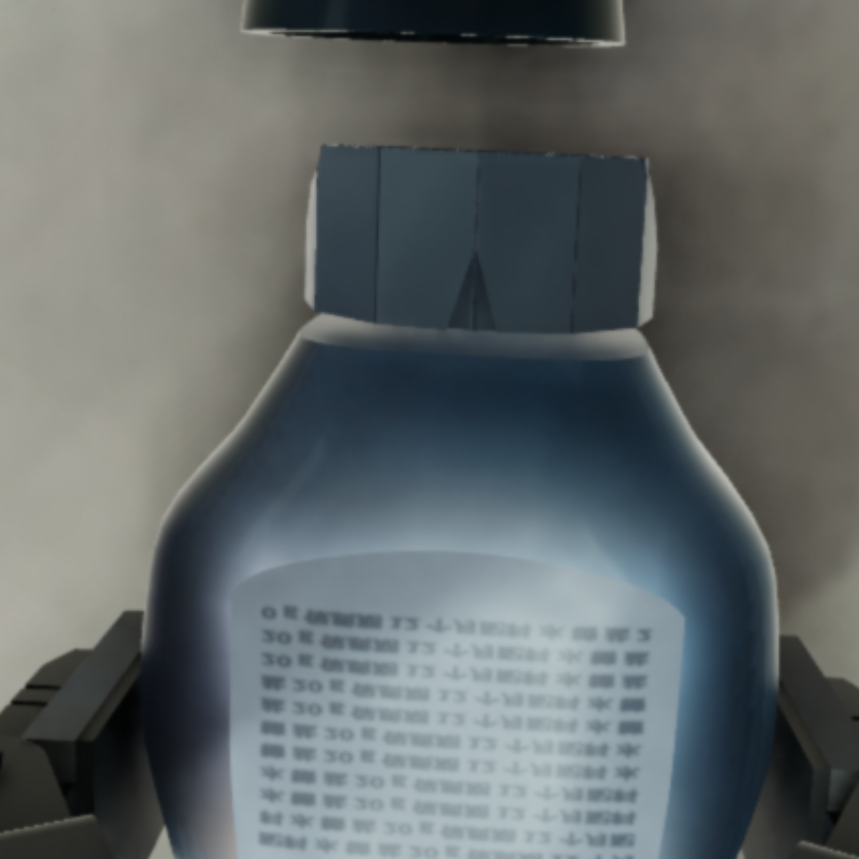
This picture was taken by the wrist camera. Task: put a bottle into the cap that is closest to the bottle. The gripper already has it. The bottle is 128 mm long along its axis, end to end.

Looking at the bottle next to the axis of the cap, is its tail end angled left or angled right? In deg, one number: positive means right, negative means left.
-1

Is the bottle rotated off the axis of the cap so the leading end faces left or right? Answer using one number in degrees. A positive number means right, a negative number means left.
1

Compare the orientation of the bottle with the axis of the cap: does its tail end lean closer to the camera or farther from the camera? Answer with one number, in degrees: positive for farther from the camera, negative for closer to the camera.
-3

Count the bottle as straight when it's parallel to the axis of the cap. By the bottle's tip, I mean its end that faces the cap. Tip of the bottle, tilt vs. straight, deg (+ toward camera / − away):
-3°

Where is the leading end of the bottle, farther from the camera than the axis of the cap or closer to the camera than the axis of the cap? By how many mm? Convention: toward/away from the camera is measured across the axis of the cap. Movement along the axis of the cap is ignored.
Hard to tell from this view: somewhere between 30 mm closer and 4 mm closer. A closer look or another angle would help.
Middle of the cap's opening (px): (434, 38)
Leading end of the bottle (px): (485, 149)
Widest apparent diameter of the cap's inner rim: 333 px
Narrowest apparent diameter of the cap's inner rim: 10 px
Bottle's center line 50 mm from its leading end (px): (462, 625)
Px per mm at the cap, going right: 9.6
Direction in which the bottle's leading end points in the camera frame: [0.05, -0.98, -0.19]
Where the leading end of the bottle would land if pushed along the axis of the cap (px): (488, 38)
